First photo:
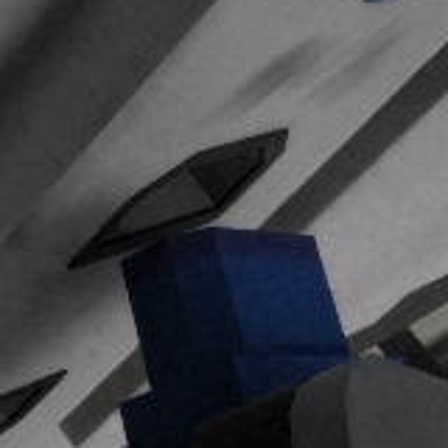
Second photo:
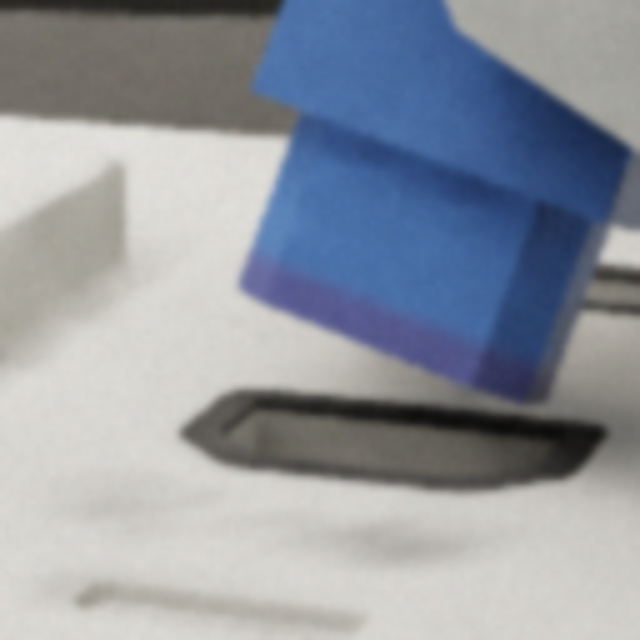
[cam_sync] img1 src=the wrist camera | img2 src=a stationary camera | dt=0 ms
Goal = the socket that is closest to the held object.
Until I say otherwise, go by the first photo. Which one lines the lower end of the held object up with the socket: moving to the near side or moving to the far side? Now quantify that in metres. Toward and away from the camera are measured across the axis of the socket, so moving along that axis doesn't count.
0.000 m
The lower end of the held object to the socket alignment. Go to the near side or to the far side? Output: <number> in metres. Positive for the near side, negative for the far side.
0.000
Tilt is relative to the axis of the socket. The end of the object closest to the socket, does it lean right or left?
It leans right.
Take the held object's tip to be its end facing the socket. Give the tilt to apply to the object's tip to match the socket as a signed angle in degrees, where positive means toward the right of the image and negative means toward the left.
-22°
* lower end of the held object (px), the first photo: (228, 248)
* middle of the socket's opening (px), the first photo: (191, 194)
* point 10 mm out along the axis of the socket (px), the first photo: (266, 292)
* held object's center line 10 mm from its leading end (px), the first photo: (261, 368)
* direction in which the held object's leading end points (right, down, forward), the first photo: [-0.20, -0.89, 0.42]
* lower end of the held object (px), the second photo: (384, 346)
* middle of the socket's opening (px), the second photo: (385, 440)
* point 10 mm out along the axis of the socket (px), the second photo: (385, 266)
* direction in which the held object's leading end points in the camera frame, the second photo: [-0.35, 0.94, -0.01]
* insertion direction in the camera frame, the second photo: [0.00, 0.99, 0.15]
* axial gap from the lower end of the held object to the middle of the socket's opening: 0.005 m
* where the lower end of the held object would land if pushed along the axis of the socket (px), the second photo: (383, 437)
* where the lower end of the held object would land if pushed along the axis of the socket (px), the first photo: (189, 197)
